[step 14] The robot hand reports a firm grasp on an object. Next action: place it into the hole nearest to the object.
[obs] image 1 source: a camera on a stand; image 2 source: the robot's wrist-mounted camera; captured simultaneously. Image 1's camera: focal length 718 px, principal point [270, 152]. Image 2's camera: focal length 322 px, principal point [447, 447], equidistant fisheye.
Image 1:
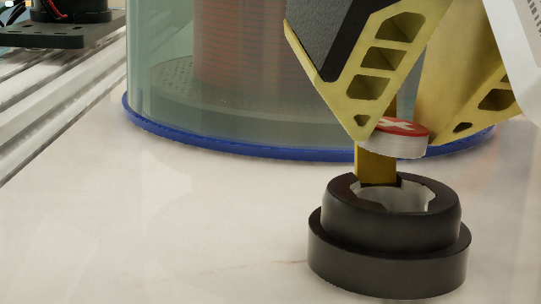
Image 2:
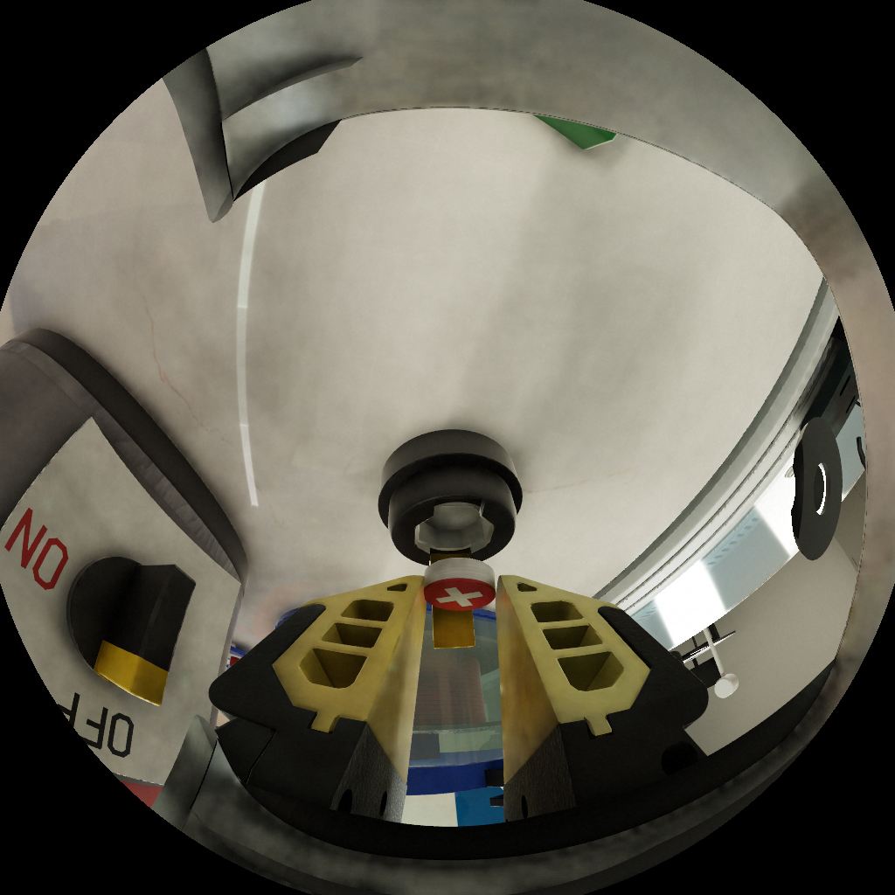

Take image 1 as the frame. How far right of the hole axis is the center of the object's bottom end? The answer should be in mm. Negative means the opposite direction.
-2.6
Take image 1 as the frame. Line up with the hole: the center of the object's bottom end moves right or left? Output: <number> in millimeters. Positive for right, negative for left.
2.6
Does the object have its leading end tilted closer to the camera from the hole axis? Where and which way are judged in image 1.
Yes
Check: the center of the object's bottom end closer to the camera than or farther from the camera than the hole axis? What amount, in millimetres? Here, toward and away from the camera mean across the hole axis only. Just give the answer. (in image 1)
4.2 mm farther
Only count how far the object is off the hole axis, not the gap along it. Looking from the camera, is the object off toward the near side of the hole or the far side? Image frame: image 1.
Far side
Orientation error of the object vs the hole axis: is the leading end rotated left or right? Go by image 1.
Left
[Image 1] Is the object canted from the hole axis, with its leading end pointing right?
No
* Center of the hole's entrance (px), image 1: [394, 192]
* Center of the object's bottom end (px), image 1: [390, 148]
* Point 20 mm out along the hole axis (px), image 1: [400, 131]
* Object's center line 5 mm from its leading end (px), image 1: [393, 133]
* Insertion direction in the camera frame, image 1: [-0.04, 0.96, 0.29]
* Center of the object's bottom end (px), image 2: [459, 575]
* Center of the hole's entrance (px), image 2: [454, 533]
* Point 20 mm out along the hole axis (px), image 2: [460, 587]
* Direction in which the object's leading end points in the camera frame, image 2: [0.03, -0.62, 0.78]
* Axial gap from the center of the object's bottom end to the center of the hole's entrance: 12.9 mm
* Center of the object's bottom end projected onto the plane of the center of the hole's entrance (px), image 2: [455, 542]
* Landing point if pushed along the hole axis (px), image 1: [386, 187]
